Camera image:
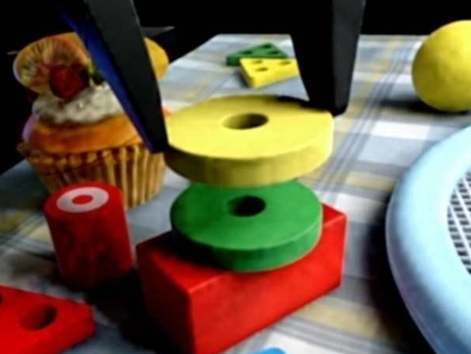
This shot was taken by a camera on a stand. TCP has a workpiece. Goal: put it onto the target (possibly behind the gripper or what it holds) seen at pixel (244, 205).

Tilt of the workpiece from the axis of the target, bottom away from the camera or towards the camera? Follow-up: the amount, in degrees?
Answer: 0 degrees
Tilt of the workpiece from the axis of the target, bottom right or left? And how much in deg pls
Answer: 0 degrees
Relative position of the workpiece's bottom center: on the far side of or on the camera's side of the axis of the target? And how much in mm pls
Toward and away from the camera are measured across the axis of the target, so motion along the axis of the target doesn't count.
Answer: 3 mm to the camera's side
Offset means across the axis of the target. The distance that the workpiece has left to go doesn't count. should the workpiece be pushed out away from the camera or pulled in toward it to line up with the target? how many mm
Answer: pushed out away from the camera, 3 mm
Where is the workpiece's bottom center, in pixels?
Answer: (244, 148)
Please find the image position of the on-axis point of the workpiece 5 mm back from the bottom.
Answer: (244, 131)
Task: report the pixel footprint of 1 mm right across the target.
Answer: 3.5
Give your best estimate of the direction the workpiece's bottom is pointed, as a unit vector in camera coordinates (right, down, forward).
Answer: [0.10, 0.84, 0.54]
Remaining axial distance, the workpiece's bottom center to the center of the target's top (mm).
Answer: 19 mm
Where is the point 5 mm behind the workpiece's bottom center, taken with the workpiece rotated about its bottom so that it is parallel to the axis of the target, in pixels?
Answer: (244, 131)
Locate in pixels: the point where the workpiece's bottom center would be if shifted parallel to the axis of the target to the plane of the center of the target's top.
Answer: (246, 210)
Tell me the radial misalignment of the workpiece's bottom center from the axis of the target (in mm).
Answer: 3
